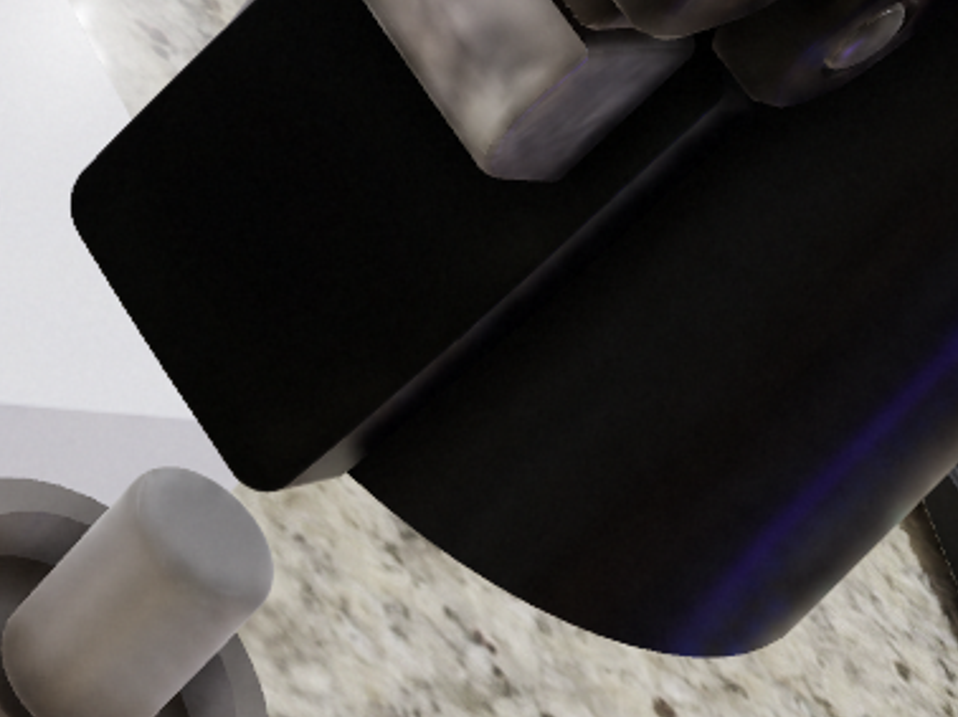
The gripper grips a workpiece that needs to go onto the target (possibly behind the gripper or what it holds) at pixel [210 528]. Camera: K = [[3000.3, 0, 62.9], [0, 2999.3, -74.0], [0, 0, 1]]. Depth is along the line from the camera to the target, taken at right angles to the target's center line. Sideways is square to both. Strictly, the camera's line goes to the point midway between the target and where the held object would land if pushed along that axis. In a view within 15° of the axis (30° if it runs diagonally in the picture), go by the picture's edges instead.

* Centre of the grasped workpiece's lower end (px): [491, 335]
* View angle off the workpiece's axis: 63°
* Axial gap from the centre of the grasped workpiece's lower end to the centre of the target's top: 24 mm
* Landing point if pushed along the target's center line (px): [271, 563]
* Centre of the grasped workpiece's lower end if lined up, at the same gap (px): [428, 297]
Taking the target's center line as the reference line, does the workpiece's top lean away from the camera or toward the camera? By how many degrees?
Away, 1°
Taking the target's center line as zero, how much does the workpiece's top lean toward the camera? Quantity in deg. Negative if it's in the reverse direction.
-1
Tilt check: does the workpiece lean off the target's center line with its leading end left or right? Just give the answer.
Right
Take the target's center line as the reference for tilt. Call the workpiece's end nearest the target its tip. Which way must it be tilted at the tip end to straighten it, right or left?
left
